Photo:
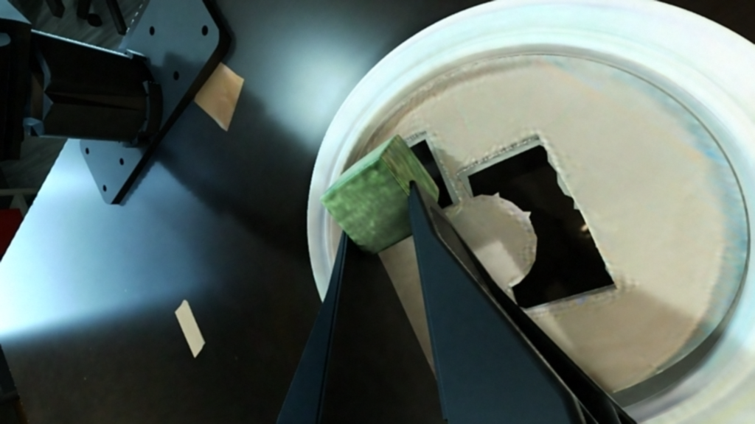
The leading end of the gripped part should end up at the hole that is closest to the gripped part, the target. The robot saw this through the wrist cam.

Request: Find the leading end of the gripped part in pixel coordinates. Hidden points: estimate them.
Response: (391, 180)
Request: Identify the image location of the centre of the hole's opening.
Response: (405, 185)
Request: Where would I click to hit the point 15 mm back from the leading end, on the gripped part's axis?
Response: (383, 194)
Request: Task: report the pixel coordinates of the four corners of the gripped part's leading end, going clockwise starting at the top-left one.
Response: (344, 171), (398, 131), (441, 189), (385, 222)
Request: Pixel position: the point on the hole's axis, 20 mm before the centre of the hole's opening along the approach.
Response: (386, 187)
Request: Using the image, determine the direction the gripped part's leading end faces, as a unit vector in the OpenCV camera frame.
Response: [0.25, -0.46, 0.85]
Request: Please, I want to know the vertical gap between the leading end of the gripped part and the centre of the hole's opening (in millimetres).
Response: 9.2
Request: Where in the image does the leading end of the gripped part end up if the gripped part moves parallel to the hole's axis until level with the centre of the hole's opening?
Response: (400, 179)
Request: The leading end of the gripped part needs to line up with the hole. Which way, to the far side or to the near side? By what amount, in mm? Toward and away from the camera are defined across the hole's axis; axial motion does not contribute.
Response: 2.4 mm to the near side
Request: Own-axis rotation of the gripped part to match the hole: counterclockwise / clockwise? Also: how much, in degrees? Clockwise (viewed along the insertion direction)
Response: 4 degrees clockwise
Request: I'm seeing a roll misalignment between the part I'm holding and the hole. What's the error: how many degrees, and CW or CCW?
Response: 4° CCW
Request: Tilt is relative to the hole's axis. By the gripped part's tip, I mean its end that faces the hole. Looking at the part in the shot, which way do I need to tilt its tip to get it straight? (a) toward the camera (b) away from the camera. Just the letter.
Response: a
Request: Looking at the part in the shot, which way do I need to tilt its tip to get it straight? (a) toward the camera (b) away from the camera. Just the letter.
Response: a
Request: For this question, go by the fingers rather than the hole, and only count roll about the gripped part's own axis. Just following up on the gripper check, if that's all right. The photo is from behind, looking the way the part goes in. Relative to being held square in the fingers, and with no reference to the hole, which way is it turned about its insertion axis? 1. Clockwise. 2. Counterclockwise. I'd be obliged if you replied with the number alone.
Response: 1
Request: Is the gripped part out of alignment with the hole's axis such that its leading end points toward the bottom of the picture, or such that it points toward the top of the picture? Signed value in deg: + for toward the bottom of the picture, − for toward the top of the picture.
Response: -21
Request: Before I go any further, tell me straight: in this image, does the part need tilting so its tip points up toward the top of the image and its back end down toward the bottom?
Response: No
